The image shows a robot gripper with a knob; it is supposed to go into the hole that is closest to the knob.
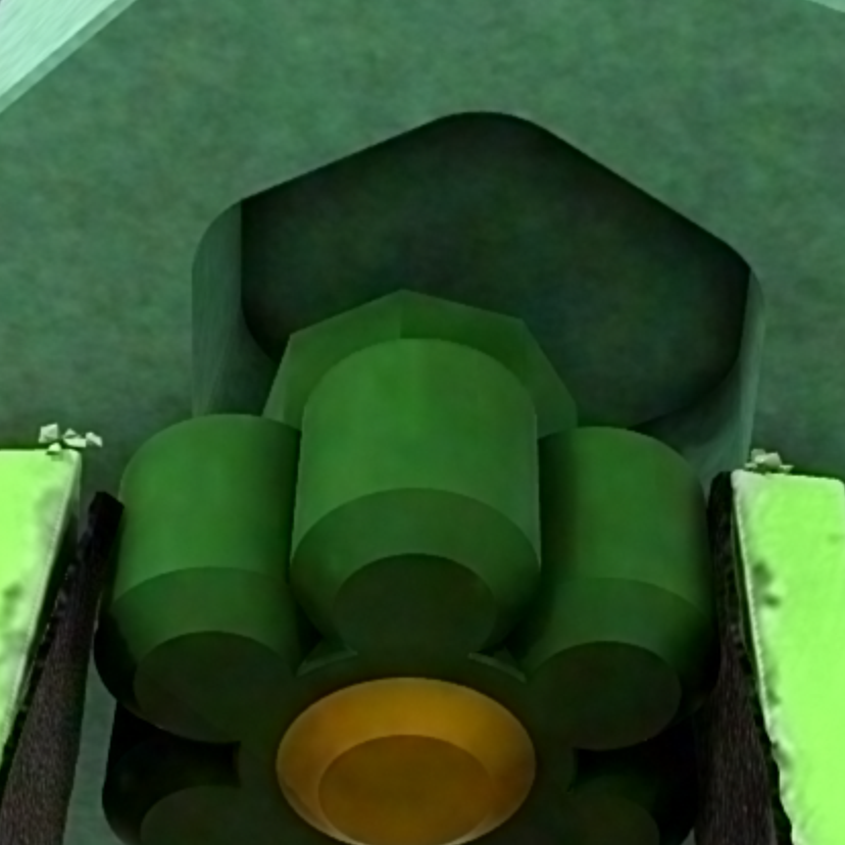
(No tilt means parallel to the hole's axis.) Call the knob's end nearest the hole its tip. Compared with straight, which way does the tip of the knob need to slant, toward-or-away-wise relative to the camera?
Away from the camera
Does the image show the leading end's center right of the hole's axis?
No
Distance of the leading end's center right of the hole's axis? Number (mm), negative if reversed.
-4
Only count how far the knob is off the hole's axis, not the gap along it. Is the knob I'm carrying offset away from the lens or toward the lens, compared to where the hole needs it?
It's offset away from the lens.
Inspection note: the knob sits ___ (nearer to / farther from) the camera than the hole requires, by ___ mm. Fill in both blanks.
Farther from, 1 mm
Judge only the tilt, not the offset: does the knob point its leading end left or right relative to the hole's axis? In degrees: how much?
Left, 6 degrees
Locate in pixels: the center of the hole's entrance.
(474, 386)
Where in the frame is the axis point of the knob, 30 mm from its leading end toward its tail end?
(407, 741)
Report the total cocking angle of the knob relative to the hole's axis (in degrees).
8 degrees
